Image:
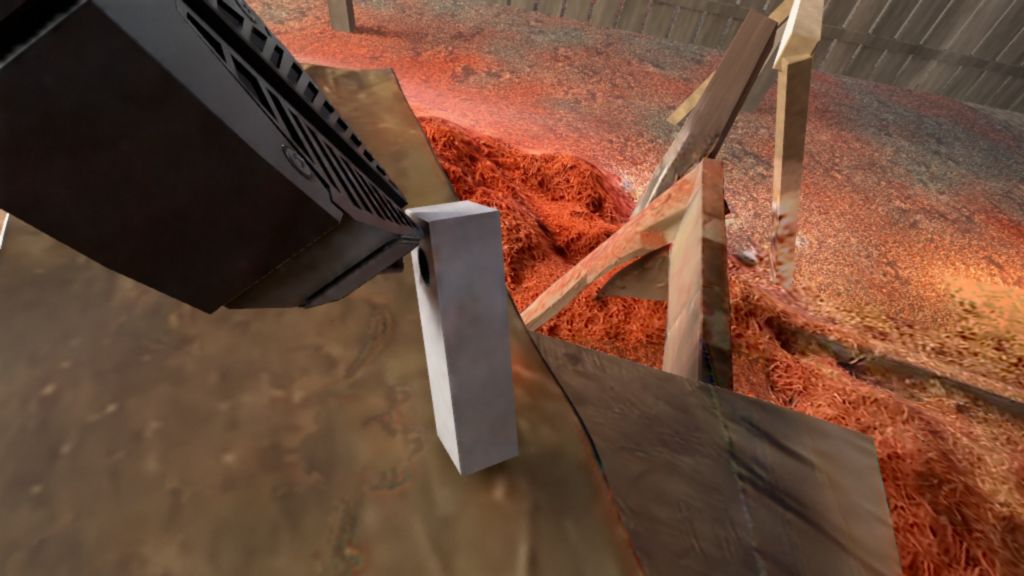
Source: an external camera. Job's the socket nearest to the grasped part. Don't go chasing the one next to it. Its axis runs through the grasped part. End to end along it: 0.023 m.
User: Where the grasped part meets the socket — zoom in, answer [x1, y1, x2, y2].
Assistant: [360, 220, 460, 320]
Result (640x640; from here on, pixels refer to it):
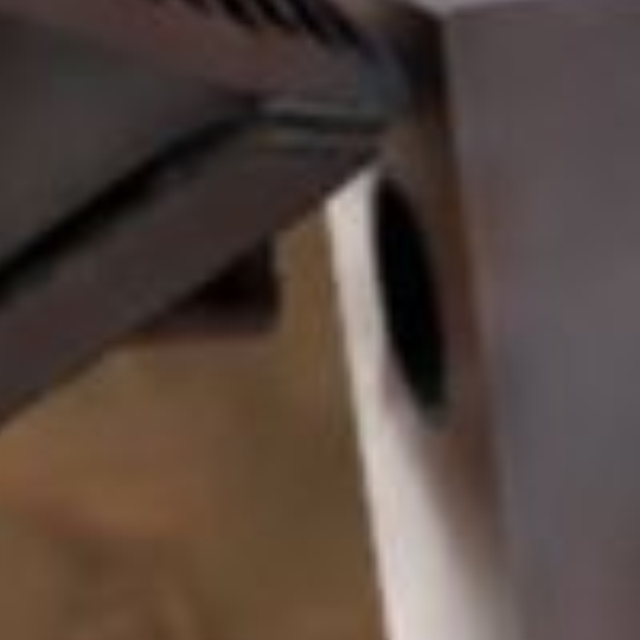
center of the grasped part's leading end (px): (265, 275)
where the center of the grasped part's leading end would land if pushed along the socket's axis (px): (354, 258)
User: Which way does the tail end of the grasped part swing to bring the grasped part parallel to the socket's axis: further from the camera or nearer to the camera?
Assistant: further
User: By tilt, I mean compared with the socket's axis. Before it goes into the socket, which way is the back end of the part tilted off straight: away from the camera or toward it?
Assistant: The back end is tilted 5.9° toward the camera.
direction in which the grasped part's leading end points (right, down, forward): [0.86, -0.11, 0.50]
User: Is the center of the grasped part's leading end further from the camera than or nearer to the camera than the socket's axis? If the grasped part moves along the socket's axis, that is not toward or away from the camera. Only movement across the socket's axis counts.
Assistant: further
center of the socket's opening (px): (407, 296)
